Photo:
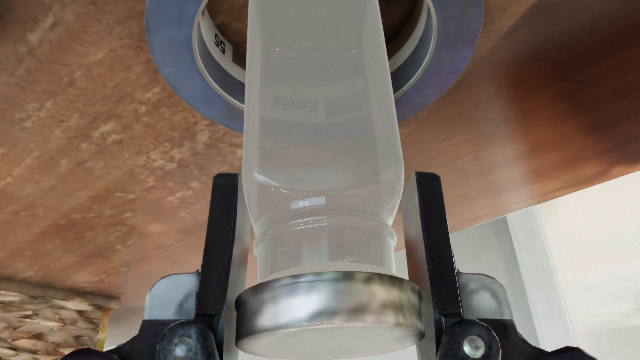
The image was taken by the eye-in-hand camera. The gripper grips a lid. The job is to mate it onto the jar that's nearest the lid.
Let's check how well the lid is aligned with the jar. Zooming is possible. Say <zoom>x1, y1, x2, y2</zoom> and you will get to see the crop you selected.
<zoom>180, 70, 470, 360</zoom>
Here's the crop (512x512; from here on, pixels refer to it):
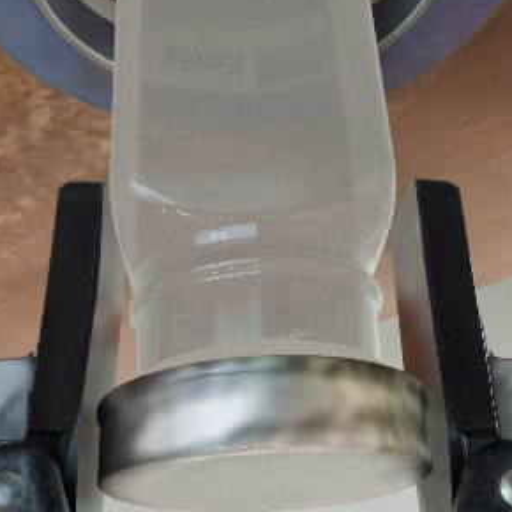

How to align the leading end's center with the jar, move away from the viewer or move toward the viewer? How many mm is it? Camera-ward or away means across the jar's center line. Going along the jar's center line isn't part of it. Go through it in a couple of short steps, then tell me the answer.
Leading end at (261, 406), jar at (259, 383)
Gap along the axis ≈ 5.0 mm
Pushed straight on, it lands at (259, 371)
Its miss has a component of 12.5 px toward the viewer
Scale that way ≈ 2.07 px/mm
Offset = 12.5 / 2.07 = 6.0 mm
Answer: away, 6.0 mm

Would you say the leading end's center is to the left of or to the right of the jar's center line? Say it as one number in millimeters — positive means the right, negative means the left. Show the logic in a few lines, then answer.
Leading end at (261, 406), jar at (259, 383)
Gap along the axis ≈ 5.0 mm
Pushed straight on, it lands at (259, 371)
Its miss has a component of 0.8 px to the right
Scale that way ≈ 6.88 px/mm
Offset = 0.8 / 6.88 = 0.1 mm
Answer: 0.1

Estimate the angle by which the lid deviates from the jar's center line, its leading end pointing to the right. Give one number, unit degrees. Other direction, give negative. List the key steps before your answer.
Leading end at (261, 406)
10 mm back along its center line: (265, 480)
If it were straight, that would be at (265, 480)
The difference has a component of 0.5 px to the left
At about 7.51 px/mm, that's 0.5 / 7.51 = 0.1 mm
Its tail end leans asin(0.1 / 10) = 1° that way, so its leading end points to the right
Answer: 1

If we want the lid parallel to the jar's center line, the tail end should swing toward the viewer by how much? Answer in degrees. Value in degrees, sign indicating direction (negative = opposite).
0

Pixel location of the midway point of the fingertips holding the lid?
(260, 197)

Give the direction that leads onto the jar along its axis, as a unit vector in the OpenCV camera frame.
[-0.05, -0.87, 0.50]

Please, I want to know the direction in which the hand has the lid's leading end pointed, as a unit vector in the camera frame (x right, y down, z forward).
[-0.04, -0.87, 0.50]
